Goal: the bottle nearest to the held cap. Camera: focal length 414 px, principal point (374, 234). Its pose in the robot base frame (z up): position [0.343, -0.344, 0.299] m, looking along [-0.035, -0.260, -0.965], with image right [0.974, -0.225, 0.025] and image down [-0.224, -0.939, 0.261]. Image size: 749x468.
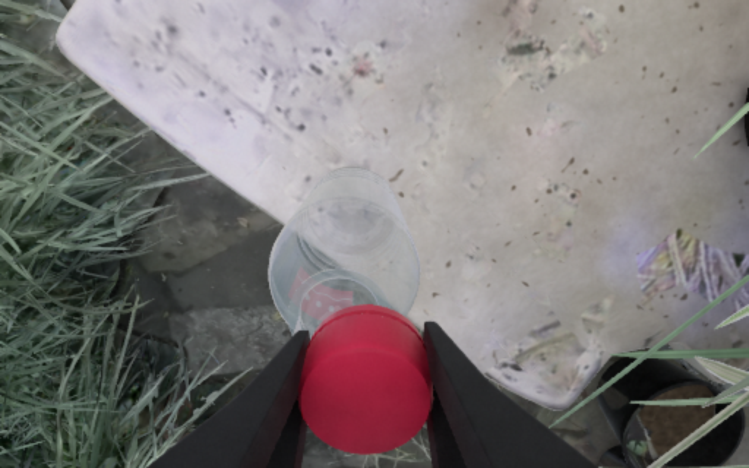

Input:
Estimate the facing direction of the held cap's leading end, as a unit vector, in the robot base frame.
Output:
[0.03, 0.05, -1.00]
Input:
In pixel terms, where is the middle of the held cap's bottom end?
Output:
(366, 357)
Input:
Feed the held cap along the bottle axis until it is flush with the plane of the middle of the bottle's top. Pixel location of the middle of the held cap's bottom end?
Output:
(366, 344)
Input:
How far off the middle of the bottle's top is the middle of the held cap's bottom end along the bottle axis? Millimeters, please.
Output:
7 mm
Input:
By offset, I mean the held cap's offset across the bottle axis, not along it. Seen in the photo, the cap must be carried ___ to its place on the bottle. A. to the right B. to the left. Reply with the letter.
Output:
B
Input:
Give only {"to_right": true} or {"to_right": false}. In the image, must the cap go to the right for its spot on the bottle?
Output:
{"to_right": false}
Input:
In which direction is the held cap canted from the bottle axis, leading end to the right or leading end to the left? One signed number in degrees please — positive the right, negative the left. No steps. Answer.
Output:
1
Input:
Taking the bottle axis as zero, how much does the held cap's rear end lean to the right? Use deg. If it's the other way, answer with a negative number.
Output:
-1
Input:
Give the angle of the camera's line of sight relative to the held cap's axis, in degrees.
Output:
35
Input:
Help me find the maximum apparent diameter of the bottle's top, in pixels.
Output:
88
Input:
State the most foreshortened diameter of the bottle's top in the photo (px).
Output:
79
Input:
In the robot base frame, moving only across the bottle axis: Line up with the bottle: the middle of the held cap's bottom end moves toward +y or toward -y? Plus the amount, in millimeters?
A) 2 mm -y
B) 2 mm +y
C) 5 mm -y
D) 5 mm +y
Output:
B
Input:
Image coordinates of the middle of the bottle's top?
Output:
(336, 343)
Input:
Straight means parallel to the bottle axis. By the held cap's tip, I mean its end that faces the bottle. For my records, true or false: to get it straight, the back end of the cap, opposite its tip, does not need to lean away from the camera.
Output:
True
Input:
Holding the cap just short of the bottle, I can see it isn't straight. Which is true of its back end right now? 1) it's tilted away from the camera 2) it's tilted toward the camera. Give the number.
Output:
1
